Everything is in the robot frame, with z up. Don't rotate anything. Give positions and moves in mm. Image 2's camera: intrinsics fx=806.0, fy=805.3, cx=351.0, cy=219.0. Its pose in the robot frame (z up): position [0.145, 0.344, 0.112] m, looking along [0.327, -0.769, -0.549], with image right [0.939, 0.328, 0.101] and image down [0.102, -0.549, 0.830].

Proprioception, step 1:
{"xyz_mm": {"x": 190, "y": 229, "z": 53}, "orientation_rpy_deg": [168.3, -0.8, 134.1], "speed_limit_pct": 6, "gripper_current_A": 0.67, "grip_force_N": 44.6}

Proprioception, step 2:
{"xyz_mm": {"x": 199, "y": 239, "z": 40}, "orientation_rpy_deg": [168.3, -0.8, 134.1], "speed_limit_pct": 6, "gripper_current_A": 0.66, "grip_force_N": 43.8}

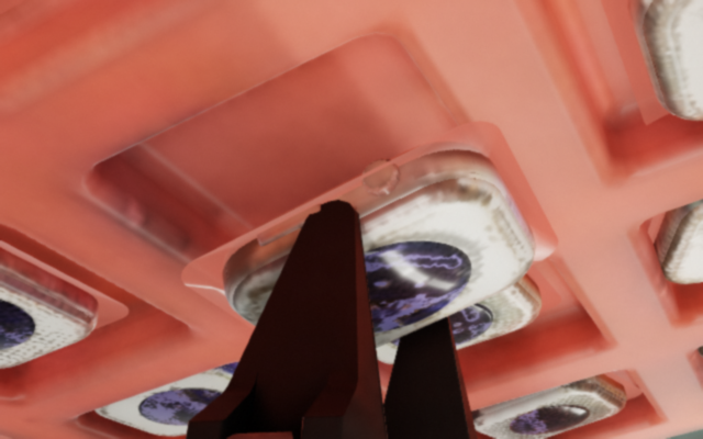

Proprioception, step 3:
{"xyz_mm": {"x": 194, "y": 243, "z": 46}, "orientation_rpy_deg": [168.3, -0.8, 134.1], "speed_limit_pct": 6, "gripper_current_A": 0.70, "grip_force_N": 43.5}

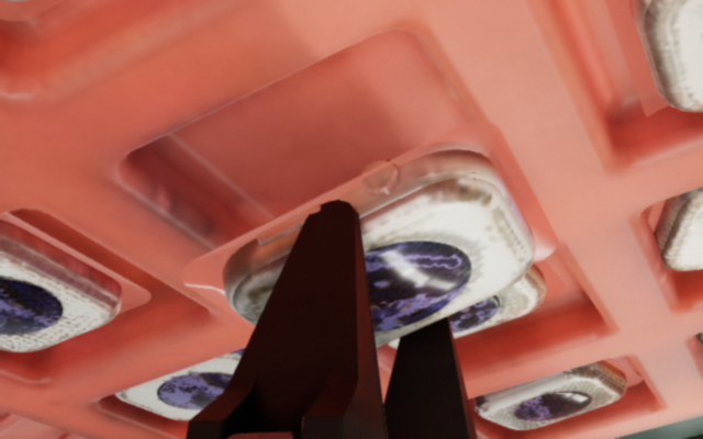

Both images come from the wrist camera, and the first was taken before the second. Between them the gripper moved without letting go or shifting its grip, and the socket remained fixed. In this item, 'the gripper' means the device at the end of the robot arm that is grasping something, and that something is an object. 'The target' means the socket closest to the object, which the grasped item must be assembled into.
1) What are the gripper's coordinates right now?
{"x": 194, "y": 243, "z": 46}
